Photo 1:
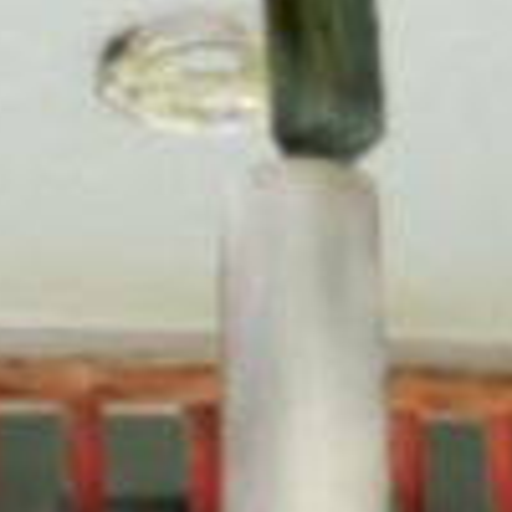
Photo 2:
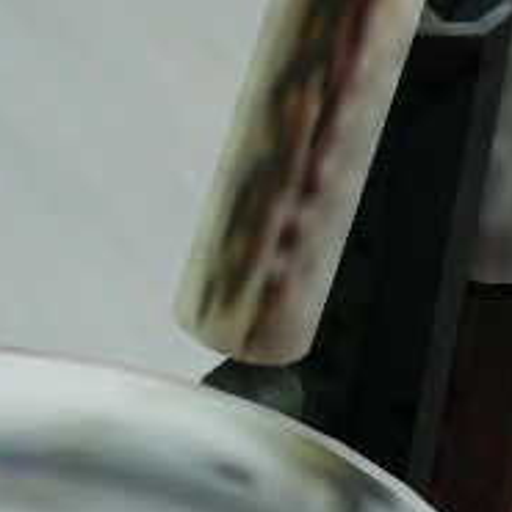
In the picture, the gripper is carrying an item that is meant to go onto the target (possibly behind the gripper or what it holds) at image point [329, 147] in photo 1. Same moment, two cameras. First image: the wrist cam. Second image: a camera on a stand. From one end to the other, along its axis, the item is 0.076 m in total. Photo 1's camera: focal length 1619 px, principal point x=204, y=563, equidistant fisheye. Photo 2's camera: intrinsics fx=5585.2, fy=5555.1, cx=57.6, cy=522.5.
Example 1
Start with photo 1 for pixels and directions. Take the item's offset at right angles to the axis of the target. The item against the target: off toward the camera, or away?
away
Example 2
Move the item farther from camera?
No
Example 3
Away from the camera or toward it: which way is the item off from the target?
away
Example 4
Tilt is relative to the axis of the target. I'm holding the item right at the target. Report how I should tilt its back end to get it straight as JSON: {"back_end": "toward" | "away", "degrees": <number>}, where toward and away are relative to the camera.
{"back_end": "away", "degrees": 8}
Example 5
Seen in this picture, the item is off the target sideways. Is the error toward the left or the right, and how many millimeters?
Toward the left, 2.5 mm
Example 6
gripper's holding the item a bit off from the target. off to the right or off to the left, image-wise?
to the left
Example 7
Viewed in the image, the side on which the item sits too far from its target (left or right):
Left
